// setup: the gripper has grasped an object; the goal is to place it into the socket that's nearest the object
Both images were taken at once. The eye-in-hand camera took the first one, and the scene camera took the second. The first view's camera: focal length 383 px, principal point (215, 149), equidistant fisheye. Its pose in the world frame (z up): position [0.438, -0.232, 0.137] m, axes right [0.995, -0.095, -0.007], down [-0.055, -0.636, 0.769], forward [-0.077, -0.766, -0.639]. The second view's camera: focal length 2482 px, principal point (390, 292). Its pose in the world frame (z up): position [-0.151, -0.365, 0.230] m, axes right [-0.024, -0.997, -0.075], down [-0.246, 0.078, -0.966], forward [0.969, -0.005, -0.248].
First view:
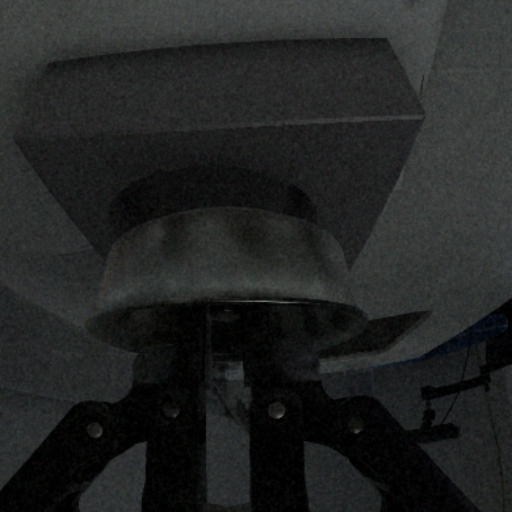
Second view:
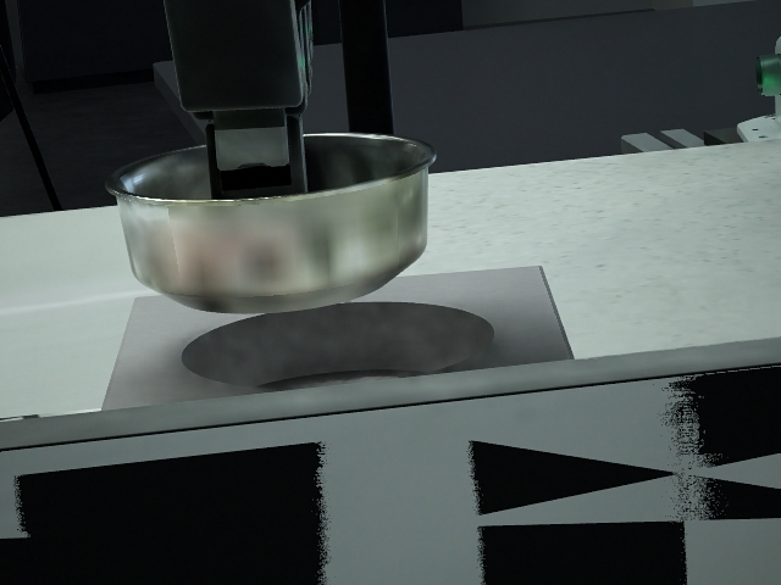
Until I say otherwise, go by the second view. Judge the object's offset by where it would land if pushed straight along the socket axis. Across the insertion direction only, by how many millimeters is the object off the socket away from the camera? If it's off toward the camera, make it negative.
+6 mm
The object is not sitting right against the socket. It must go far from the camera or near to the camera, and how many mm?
Near to the camera, by 6 mm.
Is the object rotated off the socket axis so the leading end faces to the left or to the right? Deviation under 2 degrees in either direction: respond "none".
none
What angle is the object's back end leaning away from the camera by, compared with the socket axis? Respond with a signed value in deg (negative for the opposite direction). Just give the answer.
0.4
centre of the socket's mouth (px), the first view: (212, 229)
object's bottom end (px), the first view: (225, 248)
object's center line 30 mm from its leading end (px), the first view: (226, 342)
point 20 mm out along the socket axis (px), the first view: (212, 281)
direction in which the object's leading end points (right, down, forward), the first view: [0.00, -0.76, 0.65]
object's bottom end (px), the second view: (282, 286)
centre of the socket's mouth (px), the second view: (337, 342)
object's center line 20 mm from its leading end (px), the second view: (274, 205)
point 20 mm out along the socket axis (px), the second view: (331, 262)
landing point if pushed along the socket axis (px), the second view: (287, 340)
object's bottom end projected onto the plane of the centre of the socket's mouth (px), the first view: (224, 211)
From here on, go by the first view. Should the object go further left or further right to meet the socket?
left
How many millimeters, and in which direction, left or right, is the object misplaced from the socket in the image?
4 mm, right
